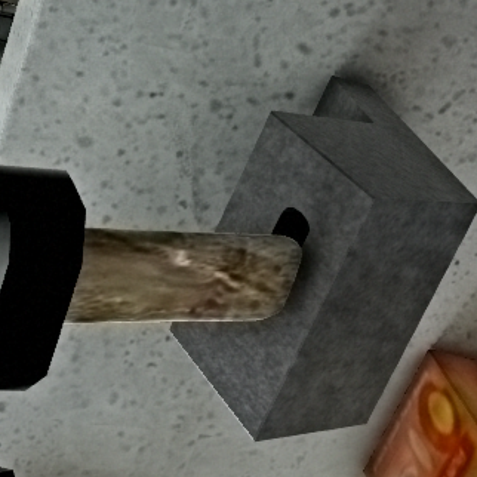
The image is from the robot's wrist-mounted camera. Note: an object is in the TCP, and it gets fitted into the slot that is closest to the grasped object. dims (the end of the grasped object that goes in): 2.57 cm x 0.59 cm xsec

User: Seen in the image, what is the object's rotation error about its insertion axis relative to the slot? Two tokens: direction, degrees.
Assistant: anticlockwise 7
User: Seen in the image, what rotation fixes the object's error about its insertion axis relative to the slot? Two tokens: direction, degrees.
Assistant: clockwise 7
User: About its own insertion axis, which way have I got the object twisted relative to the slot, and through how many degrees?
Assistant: Counterclockwise, through 7 degrees.
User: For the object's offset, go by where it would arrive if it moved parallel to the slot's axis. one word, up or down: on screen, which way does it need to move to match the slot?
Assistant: up
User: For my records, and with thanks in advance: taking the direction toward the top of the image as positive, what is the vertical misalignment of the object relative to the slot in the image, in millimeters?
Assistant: -5.9 mm
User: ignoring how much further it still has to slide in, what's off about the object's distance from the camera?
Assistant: it's too close
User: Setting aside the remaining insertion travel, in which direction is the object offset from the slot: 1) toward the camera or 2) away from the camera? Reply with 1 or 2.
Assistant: 1
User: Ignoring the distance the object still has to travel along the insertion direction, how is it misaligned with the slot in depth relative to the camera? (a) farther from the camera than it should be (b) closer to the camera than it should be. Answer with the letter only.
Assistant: b
